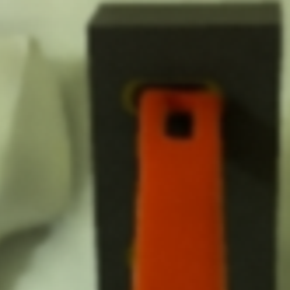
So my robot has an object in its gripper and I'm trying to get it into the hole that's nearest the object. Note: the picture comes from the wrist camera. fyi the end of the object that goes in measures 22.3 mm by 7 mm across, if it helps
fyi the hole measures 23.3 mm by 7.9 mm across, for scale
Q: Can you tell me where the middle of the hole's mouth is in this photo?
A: (172, 98)

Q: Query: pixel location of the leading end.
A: (181, 99)

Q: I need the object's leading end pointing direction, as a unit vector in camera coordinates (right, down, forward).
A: [0.03, -0.63, 0.77]

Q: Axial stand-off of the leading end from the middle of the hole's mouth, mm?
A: Can't tell exactly from nearly end-on: roughly 0 to 15 mm. A side view would help.

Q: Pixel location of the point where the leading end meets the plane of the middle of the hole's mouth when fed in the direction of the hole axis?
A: (182, 96)

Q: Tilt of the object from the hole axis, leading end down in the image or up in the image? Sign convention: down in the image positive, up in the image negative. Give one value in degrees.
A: -10

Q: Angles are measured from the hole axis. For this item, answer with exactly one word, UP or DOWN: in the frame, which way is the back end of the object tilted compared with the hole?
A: DOWN

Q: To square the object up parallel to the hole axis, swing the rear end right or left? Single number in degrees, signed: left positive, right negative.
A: 3

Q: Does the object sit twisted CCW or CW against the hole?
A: It sits twisted 4° CW.

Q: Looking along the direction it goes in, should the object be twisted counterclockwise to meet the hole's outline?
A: Yes.

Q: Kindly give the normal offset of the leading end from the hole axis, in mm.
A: 2.8 mm
